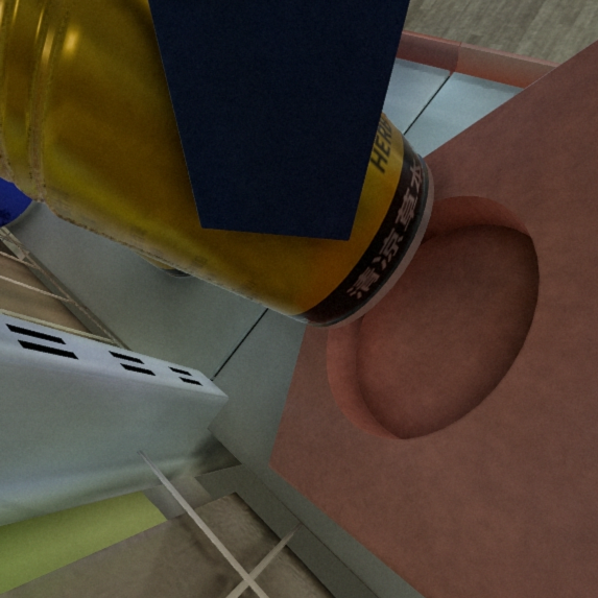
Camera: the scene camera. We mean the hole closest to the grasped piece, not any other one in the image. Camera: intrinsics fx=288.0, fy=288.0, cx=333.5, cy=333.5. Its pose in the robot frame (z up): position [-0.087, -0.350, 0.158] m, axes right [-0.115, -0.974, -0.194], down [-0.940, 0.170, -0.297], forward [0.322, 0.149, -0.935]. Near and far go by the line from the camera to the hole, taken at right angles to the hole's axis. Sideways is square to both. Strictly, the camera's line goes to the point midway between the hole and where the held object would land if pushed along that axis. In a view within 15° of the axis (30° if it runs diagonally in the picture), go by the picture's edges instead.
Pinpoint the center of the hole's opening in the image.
(398, 311)

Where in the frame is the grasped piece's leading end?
(352, 243)

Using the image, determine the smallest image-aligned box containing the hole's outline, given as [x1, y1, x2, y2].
[326, 196, 537, 439]

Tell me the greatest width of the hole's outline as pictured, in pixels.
266 px

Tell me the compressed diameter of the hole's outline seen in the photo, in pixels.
184 px

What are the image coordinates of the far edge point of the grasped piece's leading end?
(320, 228)

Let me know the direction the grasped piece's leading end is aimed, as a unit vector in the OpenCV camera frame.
[0.76, 0.33, 0.55]

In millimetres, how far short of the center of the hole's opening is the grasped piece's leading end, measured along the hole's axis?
6.5 mm

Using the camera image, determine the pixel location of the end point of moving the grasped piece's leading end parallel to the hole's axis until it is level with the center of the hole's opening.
(365, 252)

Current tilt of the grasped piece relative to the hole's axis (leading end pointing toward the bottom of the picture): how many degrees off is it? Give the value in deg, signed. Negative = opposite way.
2

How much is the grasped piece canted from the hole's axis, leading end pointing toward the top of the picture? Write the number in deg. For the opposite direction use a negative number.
-2

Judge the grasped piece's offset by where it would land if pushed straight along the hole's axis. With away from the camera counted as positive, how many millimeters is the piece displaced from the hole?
32.8 mm

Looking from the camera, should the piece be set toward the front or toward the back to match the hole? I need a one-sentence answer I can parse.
It should be set toward the front.

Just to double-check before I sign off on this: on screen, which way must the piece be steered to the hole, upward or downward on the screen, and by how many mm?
Downward, 10.3 mm

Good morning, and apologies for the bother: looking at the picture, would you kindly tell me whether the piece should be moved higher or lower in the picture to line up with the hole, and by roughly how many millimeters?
Lower, by 10.3 mm

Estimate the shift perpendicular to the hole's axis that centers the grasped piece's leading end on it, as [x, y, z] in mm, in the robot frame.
[-30.6, -6.0, 14.5]

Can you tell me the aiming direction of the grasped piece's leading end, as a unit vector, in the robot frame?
[-0.22, -0.60, -0.77]

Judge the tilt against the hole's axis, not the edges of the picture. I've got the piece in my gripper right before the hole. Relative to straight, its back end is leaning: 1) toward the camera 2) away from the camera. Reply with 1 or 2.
1

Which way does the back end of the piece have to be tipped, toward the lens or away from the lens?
Away from the lens

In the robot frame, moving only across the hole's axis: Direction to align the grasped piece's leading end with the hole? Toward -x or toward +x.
-x

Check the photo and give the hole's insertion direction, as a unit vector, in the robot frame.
[-0.22, -0.64, -0.74]
